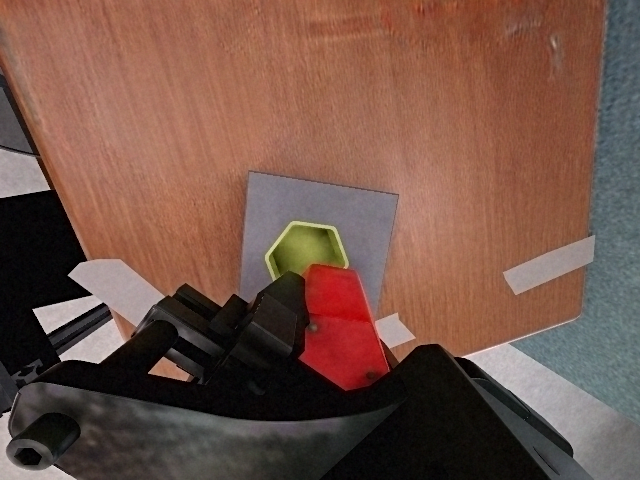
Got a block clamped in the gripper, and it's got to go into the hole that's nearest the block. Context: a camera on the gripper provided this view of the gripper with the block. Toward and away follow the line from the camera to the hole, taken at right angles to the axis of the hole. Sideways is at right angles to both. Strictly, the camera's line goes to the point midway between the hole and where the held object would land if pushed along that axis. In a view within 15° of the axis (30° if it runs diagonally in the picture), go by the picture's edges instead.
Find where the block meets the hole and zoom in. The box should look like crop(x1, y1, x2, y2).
crop(190, 160, 440, 410)
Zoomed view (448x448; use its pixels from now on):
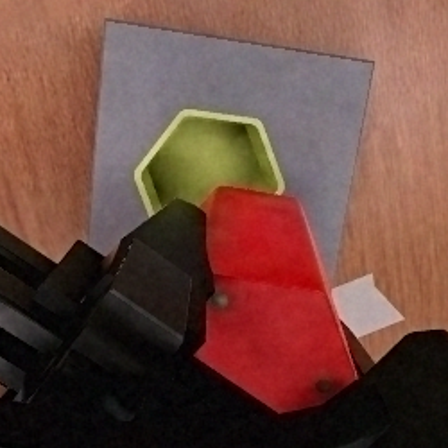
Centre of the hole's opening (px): [210, 182]
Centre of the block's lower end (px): [244, 252]
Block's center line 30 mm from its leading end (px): [242, 331]
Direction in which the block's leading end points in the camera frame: [0.04, -0.28, 0.96]
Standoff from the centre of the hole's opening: 17 mm
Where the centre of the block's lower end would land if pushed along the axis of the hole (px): [233, 229]

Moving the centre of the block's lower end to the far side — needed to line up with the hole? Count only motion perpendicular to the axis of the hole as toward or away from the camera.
No

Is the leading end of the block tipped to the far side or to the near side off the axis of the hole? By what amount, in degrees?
Near side, 1°

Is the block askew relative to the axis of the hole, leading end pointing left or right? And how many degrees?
Right, 14°

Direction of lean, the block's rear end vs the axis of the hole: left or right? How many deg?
Left, 14°
